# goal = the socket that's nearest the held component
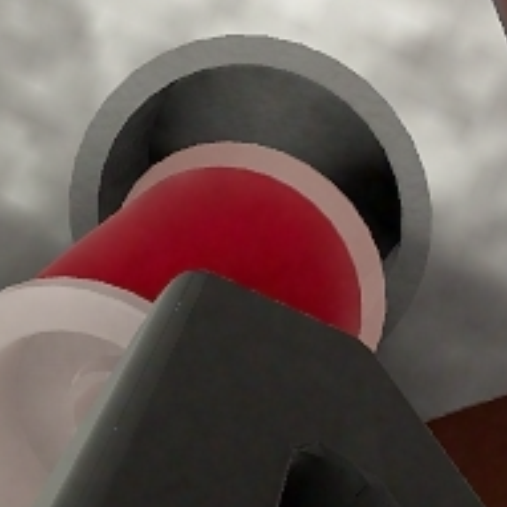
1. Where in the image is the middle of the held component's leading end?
(248, 277)
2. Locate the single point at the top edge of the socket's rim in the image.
(246, 63)
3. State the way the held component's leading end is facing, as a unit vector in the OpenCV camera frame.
[0.32, -0.28, 0.91]
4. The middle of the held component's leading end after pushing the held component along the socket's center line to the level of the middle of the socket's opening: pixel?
(260, 259)
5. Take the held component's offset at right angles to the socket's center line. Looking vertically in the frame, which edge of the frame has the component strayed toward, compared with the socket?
The bottom edge
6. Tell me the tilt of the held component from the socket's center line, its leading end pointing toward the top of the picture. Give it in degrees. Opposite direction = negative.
7
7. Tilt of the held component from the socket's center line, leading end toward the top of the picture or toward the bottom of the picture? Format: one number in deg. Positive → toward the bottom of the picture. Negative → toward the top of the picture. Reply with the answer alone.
-7
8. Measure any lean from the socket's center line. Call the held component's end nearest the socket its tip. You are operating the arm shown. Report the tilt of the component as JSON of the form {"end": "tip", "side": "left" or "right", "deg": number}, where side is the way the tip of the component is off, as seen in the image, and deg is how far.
{"end": "tip", "side": "right", "deg": 11}
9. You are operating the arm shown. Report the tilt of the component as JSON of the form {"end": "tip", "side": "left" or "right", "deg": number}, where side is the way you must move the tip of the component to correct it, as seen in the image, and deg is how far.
{"end": "tip", "side": "left", "deg": 11}
